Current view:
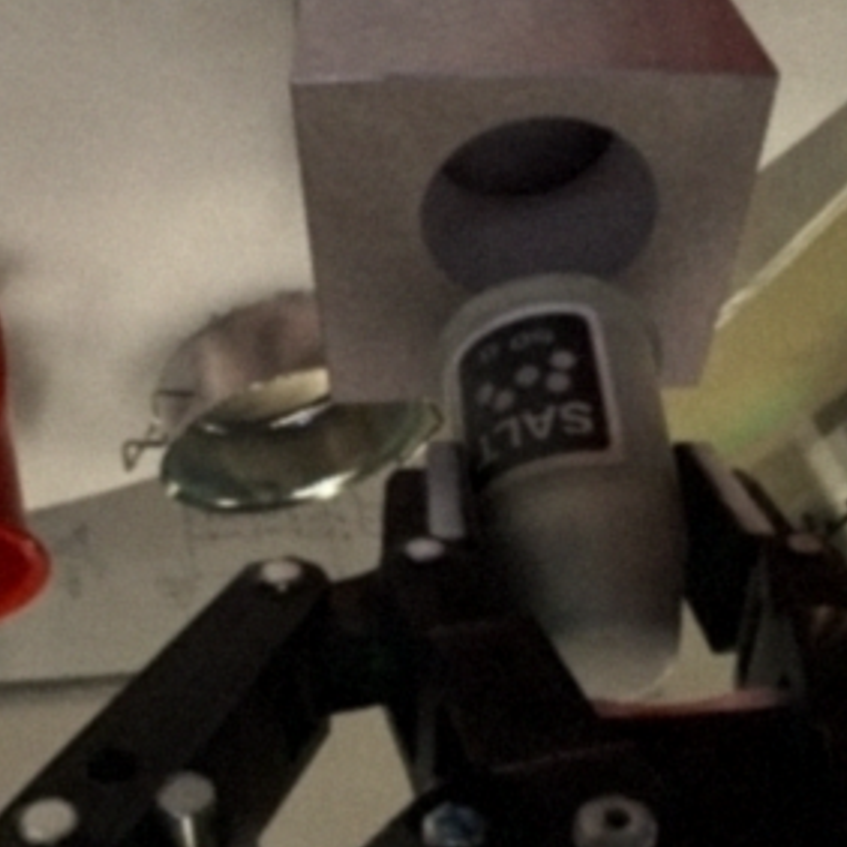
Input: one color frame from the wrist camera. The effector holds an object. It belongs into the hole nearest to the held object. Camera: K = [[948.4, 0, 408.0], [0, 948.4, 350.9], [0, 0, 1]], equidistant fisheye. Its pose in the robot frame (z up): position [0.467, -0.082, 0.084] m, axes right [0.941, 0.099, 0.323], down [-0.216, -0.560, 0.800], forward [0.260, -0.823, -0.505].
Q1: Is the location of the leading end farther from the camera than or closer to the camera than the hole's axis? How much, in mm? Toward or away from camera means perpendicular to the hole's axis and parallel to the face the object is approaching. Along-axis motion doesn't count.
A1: 23 mm farther
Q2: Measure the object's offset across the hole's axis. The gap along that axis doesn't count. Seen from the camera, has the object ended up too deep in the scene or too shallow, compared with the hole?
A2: Too deep
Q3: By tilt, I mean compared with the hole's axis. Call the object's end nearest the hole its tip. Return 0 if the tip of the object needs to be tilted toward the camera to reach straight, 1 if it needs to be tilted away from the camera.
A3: 0
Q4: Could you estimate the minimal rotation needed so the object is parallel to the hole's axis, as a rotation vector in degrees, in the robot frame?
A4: [5, 2, 1]
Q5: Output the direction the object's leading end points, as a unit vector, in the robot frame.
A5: [0.33, -0.23, -0.91]
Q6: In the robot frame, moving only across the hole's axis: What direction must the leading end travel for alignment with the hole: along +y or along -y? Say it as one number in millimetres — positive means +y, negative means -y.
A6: 23
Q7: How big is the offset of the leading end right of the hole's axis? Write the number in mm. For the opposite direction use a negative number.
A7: -4
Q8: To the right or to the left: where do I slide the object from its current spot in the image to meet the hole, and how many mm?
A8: To the right, 4 mm
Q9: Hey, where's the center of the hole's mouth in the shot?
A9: (540, 217)
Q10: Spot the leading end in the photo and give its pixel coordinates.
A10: (546, 360)
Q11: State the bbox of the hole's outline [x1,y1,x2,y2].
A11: [419, 116, 657, 304]
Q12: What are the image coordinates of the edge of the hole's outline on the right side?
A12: (658, 196)
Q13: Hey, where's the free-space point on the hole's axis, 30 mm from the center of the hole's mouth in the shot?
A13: (562, 326)
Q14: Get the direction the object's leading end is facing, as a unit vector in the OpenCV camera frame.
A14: [-0.01, -0.67, 0.74]
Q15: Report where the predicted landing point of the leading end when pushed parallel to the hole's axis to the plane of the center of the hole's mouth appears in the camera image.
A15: (536, 301)
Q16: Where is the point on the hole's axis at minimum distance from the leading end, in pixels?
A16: (552, 275)
